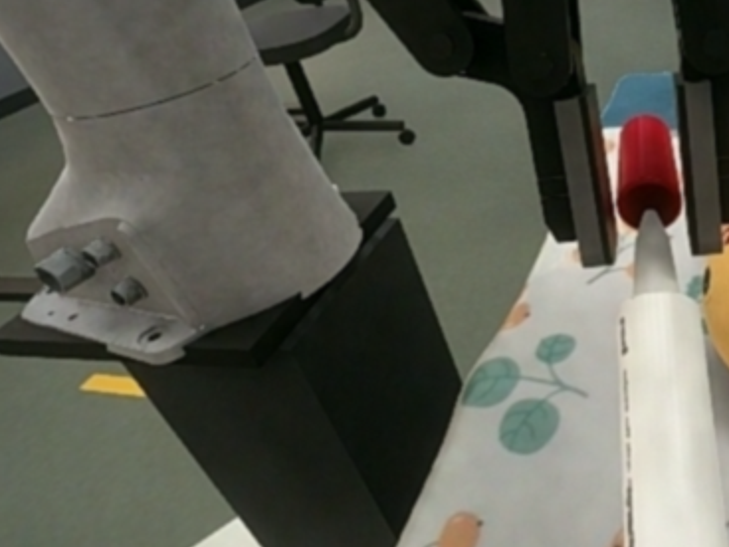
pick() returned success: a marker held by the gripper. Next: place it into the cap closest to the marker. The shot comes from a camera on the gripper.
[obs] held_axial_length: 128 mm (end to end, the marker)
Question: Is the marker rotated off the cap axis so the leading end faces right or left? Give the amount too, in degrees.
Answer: 1 degree left
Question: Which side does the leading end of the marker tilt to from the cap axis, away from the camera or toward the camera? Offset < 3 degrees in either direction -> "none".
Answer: Toward
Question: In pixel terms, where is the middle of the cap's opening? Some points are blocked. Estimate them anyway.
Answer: (649, 207)
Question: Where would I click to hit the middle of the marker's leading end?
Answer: (650, 212)
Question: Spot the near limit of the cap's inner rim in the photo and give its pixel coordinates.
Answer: (648, 183)
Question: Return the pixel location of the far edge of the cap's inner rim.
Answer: (651, 230)
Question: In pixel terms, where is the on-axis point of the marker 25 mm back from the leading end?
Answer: (657, 307)
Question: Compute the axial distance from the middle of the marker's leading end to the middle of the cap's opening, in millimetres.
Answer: 3
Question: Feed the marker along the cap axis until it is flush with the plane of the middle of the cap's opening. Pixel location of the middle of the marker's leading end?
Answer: (649, 205)
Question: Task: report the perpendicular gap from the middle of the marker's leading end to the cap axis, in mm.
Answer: 0
